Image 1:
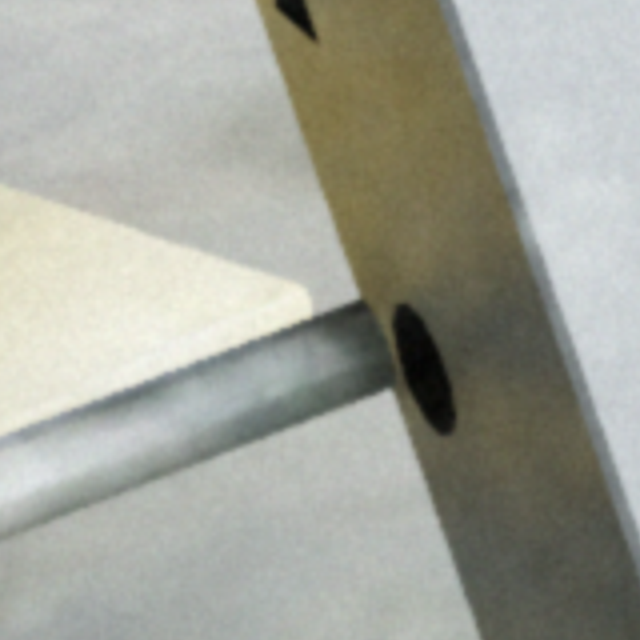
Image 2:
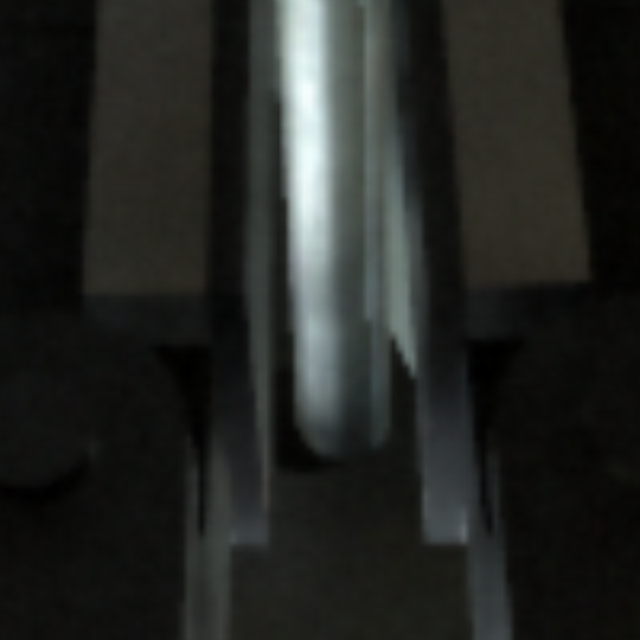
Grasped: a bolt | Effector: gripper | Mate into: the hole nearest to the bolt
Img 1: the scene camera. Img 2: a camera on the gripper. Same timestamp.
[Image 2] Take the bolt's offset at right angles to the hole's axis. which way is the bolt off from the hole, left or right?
right
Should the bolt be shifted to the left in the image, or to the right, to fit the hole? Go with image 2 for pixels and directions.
It should be shifted to the left.
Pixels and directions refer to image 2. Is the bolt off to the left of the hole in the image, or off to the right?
It's off to the right.
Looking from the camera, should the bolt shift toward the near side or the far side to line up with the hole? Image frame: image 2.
Far side
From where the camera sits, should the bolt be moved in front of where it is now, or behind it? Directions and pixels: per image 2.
behind
